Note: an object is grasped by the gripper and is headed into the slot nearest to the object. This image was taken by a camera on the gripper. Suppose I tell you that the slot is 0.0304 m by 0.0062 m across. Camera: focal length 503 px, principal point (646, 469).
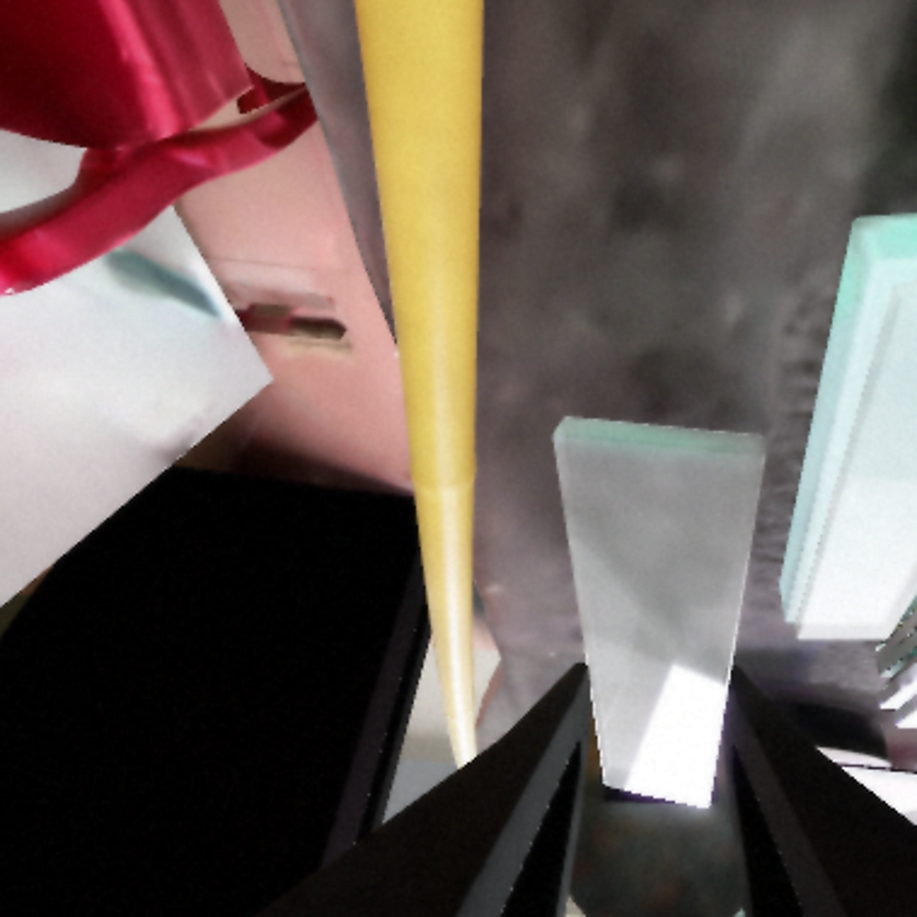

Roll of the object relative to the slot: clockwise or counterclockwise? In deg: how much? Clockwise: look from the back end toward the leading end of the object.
Clockwise, 9.1°
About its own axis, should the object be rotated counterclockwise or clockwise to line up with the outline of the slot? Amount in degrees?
Counterclockwise, 9.1°
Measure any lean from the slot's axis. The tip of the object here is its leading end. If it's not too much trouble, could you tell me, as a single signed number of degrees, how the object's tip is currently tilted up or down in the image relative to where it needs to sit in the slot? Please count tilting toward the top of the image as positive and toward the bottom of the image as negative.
-11.0°
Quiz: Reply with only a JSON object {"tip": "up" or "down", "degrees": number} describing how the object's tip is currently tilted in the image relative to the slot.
{"tip": "down", "degrees": 11.0}
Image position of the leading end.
(657, 787)
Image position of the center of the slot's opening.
(657, 789)
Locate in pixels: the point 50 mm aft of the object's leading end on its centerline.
(657, 692)
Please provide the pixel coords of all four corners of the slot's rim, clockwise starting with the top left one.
(605, 775), (710, 777), (712, 802), (603, 800)
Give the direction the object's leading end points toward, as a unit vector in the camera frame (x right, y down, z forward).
[0.01, 0.80, 0.60]
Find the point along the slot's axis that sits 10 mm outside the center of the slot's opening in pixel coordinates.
(654, 781)
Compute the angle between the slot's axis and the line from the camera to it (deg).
10.3°
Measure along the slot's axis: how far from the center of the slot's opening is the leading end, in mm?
Can't tell exactly from nearly end-on: about 0 to 15 mm. A look from the side would help.
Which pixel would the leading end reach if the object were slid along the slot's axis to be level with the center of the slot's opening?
(658, 790)
